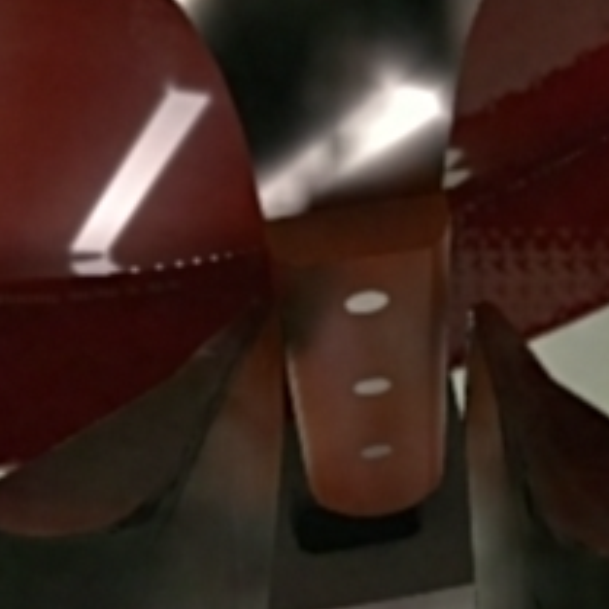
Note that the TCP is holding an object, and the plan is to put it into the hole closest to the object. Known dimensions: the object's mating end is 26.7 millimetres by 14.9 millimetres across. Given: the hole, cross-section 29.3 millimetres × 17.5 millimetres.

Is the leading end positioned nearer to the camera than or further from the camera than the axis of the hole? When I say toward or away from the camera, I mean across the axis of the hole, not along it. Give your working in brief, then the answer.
Leading end at x=375, y=480, hole at x=355, y=508
Gap along the axis ≈ 8.8 mm
Pushed straight in, it lands at x=376, y=492
Its miss has a component of 14.8 px further from the camera
Scale that way ≈ 4.38 px/mm
Offset = 14.8 / 4.38 = 3.4 mm
=> further

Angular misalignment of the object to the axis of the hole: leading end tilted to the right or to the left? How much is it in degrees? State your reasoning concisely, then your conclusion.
Leading end at x=375, y=480
50 mm back along its center line: x=369, y=396
If it were straight, that would be at x=372, y=396
The difference has a component of 2.9 px to the left
At about 5.93 px/mm, that's 2.9 / 5.93 = 0.5 mm
Its tail end leans asin(0.5 / 50) = 1° that way, so its leading end points to the right
=> 1 degree right
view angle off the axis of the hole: 15 degrees
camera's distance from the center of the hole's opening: 23.8 cm
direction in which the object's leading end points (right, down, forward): [0.00, 0.49, 0.87]
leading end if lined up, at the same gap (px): x=354, y=497
